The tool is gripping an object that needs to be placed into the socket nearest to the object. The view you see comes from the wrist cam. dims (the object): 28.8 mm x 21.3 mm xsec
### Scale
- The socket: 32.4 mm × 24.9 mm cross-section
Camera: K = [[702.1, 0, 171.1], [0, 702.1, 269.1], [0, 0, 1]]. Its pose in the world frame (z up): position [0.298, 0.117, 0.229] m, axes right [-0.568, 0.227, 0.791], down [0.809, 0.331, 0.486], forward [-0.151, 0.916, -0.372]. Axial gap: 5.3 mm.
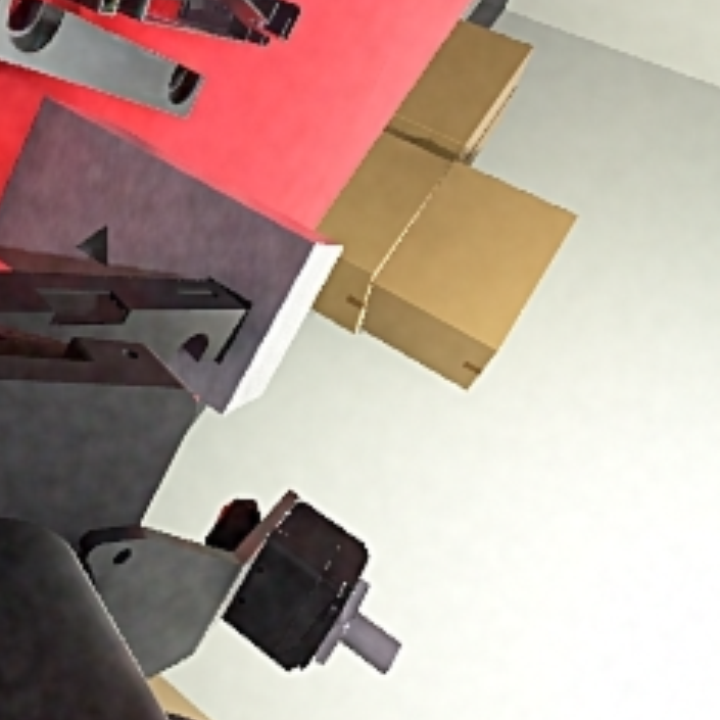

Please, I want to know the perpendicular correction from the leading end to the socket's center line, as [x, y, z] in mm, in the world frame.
[1.1, 0.5, -1.5]
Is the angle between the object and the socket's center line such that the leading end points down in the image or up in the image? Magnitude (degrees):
down, 5°
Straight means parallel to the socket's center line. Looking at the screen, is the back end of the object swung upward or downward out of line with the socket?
upward
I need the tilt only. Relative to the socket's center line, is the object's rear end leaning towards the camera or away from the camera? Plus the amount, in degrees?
away, 10°
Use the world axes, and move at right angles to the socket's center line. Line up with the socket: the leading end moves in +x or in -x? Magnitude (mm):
+x, 1 mm
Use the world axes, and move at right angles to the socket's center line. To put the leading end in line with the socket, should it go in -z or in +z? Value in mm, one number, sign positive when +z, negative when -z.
-1
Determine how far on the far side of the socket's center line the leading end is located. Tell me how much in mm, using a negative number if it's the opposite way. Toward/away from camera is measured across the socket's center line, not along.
-2
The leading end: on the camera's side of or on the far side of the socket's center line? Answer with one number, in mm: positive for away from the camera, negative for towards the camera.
-2
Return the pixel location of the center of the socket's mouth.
(214, 320)
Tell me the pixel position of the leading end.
(213, 320)
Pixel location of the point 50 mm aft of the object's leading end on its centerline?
(143, 323)
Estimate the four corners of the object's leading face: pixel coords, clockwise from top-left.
(213, 280), (246, 309), (213, 360), (182, 331)
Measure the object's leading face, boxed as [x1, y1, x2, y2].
[182, 280, 246, 360]
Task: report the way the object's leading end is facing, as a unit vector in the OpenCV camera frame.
[0.59, 0.04, 0.80]
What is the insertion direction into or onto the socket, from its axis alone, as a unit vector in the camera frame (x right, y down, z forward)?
[0.43, -0.01, 0.90]
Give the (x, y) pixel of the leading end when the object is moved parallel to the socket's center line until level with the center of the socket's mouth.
(218, 319)
